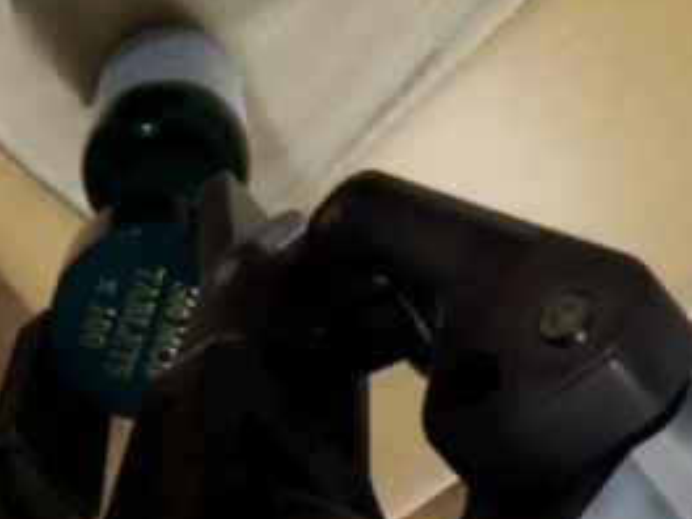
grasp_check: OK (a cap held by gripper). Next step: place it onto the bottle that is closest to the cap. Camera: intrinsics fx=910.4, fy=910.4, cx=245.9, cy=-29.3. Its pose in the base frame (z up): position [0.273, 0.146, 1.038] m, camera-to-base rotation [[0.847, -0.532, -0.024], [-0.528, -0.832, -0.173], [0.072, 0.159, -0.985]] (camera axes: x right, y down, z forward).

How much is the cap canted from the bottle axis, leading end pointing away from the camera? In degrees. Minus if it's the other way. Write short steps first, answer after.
Leading end at [160, 288]
10 mm back along its center line: [158, 316]
If it were straight, that would be at [159, 315]
The difference has a component of 0.6 px farther from the camera
At about 5.04 px/mm, that's 0.6 / 5.04 = 0.1 mm
Its back end leans asin(0.1 / 10) = 1° that way, so its leading end points closer to the camera
So: -1

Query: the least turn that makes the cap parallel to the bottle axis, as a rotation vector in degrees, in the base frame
[0, 1, 0]

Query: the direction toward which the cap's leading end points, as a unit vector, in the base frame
[0.02, 0.00, -1.00]

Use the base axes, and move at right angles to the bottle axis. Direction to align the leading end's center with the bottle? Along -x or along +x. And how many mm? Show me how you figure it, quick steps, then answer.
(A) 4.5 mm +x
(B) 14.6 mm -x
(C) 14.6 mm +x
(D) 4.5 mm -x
Move right ≈ 0.3 mm, along [0.82, -0.57, 0.00]
Move farther from the camera ≈ 8.3 mm, along [-0.57, -0.82, 0.00]
x: 0.3 × 0.82 + 8.3 × -0.57 = -4.5 mm
So: D

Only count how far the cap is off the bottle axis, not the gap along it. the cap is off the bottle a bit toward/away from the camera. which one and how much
toward, 8.3 mm

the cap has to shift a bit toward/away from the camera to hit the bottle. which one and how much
away, 8.3 mm

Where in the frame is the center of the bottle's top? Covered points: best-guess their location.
[165, 203]

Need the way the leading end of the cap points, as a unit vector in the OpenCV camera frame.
[-0.05, -0.17, 0.98]

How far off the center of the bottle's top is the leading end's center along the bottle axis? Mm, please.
59.9 mm

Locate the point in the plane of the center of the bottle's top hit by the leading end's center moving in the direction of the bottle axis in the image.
[165, 172]
